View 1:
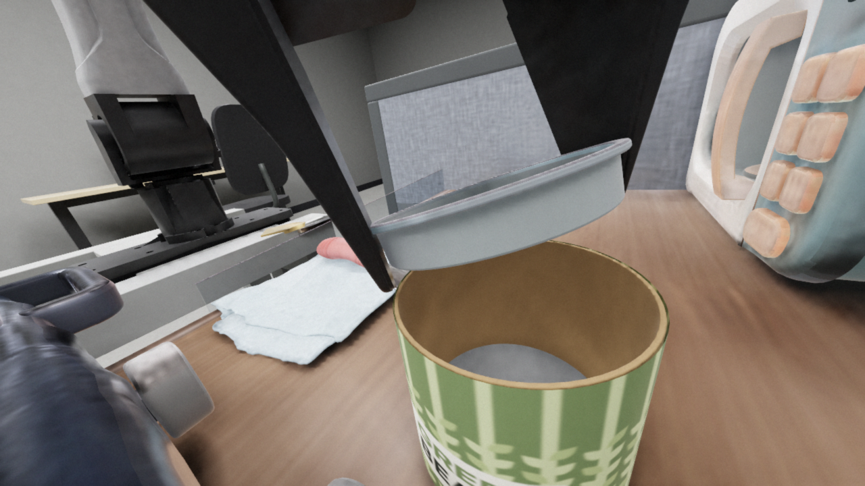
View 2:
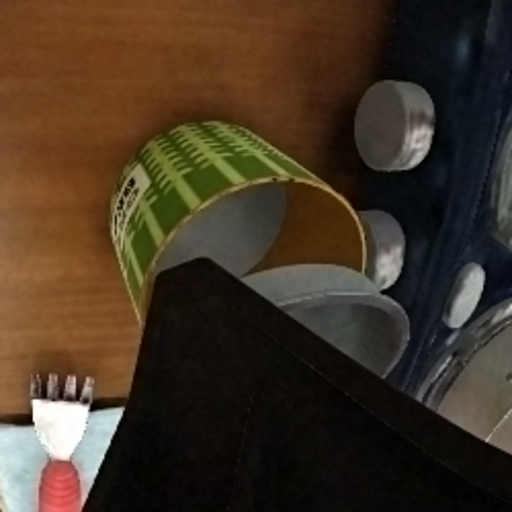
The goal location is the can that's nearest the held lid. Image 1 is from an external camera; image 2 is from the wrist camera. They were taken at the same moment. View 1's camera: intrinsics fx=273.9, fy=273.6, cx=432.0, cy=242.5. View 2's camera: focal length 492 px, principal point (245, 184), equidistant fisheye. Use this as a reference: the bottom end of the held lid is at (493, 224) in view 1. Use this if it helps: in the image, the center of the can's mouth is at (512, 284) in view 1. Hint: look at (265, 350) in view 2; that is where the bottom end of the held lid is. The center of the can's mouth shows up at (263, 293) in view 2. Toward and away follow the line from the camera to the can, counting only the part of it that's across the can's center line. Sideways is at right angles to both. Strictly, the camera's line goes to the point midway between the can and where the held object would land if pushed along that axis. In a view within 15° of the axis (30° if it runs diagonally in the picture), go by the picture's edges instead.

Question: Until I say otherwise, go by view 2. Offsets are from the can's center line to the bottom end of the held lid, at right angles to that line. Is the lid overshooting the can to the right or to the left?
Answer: left
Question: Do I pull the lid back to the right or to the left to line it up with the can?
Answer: right
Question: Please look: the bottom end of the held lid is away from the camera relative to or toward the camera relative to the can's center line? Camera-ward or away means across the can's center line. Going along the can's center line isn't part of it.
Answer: Away
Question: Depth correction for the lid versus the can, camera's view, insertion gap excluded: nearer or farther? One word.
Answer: nearer
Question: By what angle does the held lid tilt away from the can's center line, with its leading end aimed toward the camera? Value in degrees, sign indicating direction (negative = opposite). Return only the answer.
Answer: 11
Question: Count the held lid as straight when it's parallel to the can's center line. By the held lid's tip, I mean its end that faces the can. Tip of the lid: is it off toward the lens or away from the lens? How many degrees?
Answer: Toward the lens, 11°
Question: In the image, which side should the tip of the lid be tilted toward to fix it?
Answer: Left
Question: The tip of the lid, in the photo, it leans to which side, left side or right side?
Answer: right
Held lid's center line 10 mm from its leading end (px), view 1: (482, 188)
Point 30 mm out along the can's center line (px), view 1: (510, 167)
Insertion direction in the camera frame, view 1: [0.13, 0.92, 0.38]
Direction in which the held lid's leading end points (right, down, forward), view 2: [-0.29, -0.60, 0.75]
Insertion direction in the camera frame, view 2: [-0.38, -0.36, 0.85]
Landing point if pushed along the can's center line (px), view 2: (241, 315)
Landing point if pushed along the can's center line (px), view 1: (495, 271)
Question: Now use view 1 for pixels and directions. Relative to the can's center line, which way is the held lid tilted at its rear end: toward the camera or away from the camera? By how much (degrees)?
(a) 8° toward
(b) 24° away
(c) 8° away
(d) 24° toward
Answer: c
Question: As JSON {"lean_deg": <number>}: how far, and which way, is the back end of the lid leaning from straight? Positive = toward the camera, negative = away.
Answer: {"lean_deg": -8}
